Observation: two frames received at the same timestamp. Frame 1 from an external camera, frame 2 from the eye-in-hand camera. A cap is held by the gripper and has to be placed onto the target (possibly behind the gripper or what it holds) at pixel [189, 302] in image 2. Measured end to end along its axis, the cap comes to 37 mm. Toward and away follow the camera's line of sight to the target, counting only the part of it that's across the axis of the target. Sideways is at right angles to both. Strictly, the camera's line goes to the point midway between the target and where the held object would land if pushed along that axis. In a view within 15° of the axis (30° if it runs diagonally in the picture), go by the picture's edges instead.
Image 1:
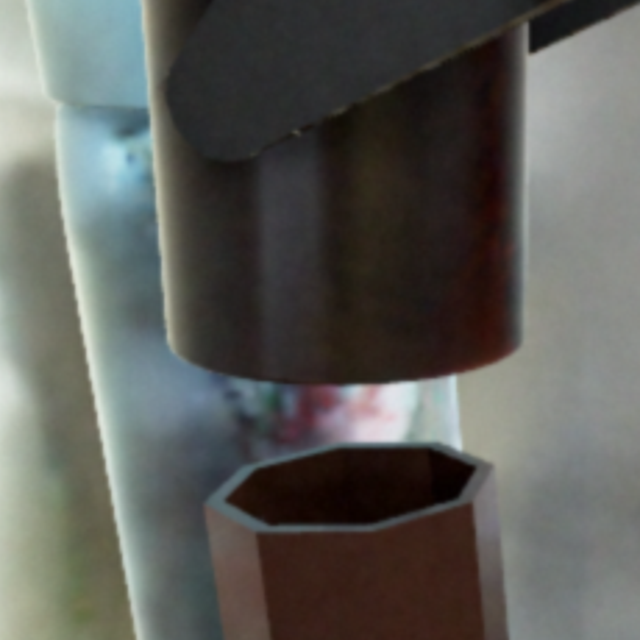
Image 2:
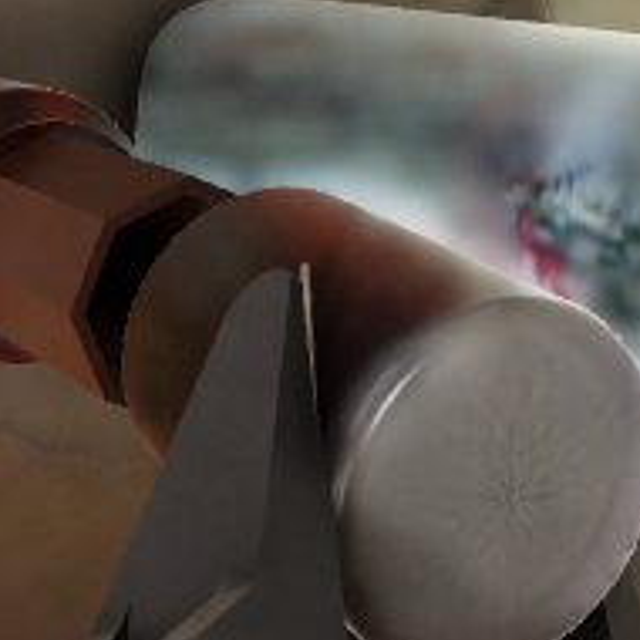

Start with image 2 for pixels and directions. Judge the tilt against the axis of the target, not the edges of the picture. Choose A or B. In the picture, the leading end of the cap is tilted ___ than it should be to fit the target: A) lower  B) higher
B

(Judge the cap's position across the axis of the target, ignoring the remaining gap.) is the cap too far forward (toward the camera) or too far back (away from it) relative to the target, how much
too far back, 2.5 mm
